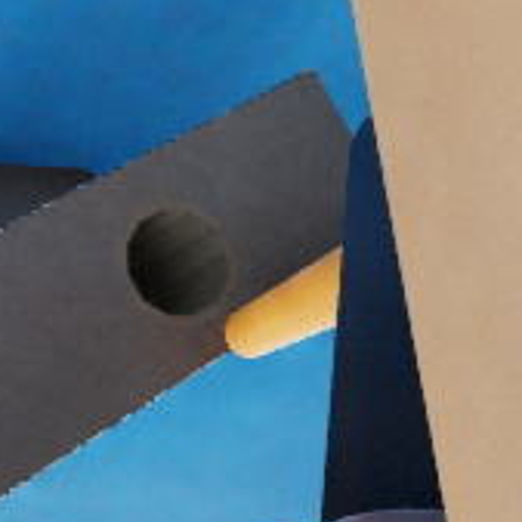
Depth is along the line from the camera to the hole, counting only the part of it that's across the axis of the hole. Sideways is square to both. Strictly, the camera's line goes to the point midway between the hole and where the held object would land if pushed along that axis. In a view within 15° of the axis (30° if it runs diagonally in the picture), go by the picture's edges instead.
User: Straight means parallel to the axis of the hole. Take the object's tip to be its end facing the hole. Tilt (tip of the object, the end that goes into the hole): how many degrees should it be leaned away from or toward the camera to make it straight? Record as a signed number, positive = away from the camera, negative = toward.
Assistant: 4°

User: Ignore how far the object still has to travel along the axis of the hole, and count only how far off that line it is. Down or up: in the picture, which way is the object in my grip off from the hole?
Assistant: down

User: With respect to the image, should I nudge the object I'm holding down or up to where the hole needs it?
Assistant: up

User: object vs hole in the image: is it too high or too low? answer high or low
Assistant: low

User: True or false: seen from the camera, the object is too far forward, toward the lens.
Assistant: False
